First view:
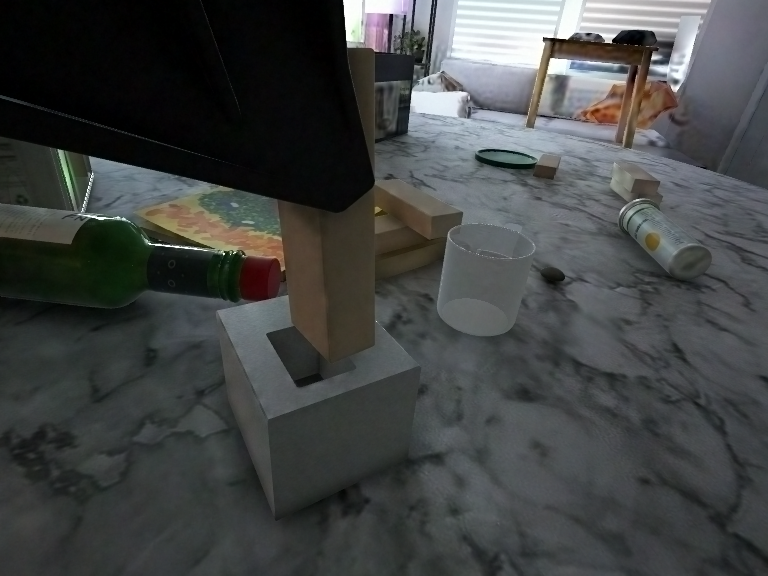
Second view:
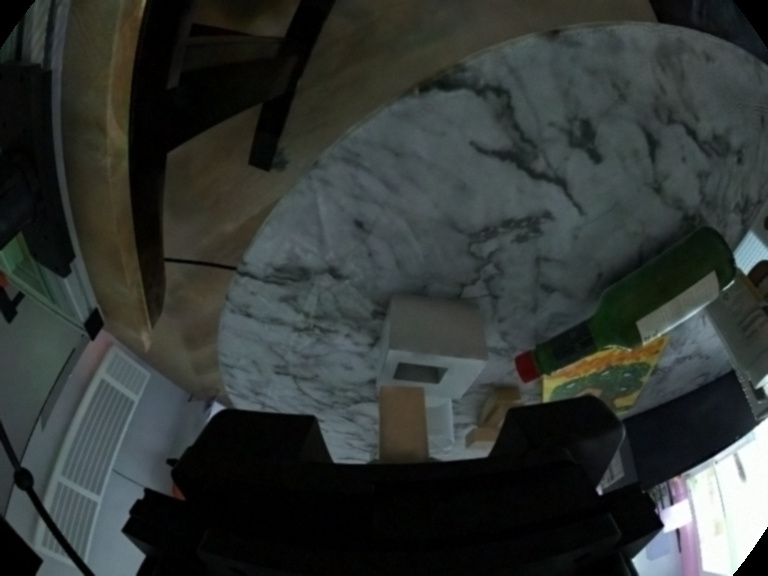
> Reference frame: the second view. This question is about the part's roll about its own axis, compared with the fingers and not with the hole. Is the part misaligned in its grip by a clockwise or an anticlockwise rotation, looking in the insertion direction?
Clockwise

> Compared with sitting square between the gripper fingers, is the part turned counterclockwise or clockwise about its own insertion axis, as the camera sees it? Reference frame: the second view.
Clockwise

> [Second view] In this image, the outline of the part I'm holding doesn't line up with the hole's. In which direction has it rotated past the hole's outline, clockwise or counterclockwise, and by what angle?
Counterclockwise, 5°.

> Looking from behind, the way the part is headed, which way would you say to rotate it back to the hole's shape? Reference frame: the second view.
Clockwise.

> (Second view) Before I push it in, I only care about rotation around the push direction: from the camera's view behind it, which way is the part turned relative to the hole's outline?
Counterclockwise

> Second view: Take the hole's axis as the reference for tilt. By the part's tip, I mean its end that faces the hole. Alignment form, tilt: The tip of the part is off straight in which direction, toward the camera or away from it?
The tip is off straight by 2° away from the camera.

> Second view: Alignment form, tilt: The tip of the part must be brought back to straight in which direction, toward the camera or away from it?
The tip must be brought back 2° toward the camera.

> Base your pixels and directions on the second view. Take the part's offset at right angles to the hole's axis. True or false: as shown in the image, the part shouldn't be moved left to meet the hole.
True

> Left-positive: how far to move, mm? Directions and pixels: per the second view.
-11.0 mm

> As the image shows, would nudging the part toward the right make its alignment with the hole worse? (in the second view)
No

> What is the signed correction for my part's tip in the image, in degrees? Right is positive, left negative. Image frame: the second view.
3°

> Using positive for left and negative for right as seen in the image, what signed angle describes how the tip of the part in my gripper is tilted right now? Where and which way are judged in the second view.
3°
